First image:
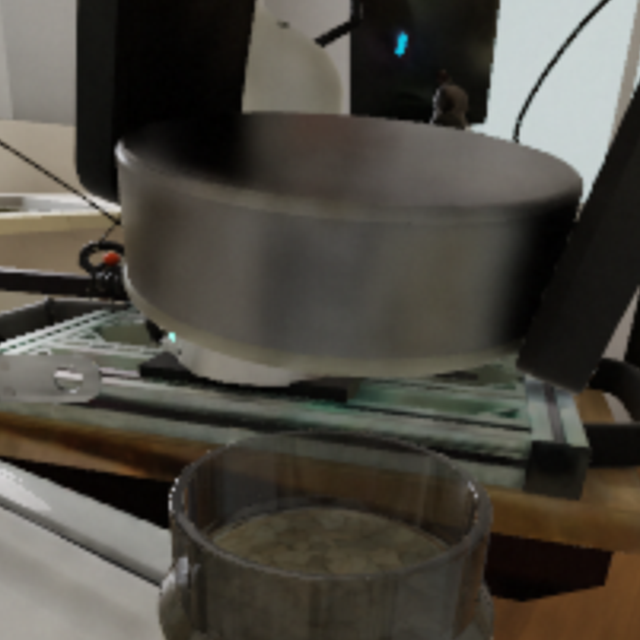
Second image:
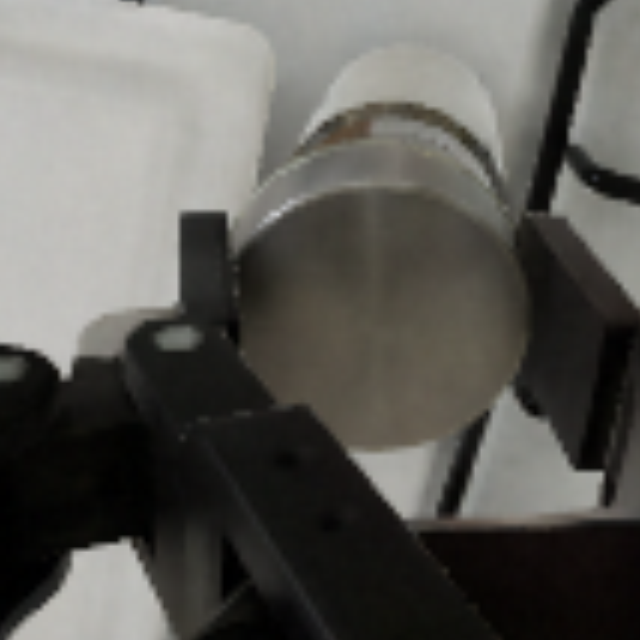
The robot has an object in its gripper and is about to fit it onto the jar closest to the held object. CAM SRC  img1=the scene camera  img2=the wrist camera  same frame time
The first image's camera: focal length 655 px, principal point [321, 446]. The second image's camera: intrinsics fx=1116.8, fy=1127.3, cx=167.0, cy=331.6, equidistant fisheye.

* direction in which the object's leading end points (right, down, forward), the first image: [-0.07, 0.82, 0.57]
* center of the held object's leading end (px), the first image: [339, 281]
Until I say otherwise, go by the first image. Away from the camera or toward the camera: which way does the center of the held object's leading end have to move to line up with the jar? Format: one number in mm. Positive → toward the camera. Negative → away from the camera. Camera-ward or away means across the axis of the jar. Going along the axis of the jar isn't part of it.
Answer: +2.4
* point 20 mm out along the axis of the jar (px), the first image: [338, 327]
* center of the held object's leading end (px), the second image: [373, 280]
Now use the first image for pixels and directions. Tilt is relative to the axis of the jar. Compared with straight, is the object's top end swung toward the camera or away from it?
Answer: The top end is swung toward the camera.
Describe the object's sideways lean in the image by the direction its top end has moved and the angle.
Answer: Right, 2°
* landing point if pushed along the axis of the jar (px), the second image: [383, 230]
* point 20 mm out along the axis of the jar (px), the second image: [380, 283]
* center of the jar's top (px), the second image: [388, 242]
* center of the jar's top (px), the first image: [331, 488]
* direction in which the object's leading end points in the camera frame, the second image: [0.13, -0.53, 0.84]
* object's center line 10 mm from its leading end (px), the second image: [374, 314]
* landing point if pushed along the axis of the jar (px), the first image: [330, 479]
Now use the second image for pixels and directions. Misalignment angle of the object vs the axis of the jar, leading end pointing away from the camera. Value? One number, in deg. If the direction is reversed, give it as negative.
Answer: -8
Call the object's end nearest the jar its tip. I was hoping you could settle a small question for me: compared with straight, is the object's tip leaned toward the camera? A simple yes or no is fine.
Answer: Yes
